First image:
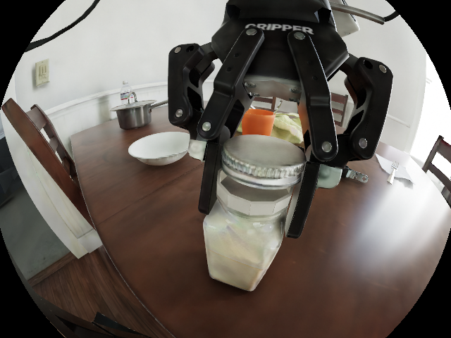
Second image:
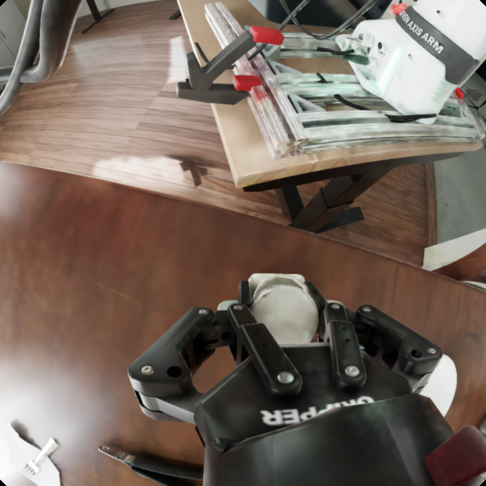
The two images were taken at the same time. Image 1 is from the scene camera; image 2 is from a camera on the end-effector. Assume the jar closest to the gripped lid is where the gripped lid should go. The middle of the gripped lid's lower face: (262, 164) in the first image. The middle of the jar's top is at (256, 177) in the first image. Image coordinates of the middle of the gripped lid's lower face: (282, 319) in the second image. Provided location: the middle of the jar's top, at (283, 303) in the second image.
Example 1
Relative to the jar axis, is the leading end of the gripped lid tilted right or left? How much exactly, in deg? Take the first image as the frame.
1° left
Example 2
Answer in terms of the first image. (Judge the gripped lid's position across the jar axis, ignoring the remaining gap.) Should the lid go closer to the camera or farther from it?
Closer
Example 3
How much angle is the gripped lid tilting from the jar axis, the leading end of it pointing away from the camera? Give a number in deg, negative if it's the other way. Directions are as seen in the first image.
-1
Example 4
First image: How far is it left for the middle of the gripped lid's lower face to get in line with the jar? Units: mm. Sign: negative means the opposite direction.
2
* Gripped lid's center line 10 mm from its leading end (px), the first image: (265, 147)
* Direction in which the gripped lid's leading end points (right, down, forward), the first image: [-0.04, 0.86, 0.50]
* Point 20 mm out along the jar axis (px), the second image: (289, 305)
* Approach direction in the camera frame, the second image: [-0.02, 0.21, 0.98]
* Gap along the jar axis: 2 mm
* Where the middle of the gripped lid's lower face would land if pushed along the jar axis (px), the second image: (281, 318)
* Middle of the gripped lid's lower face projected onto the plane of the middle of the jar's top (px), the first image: (261, 168)
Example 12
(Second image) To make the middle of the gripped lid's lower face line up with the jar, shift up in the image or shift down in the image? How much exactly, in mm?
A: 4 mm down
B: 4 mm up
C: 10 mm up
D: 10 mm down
C
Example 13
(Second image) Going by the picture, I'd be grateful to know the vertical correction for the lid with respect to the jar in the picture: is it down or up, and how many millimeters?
Up, 10 mm
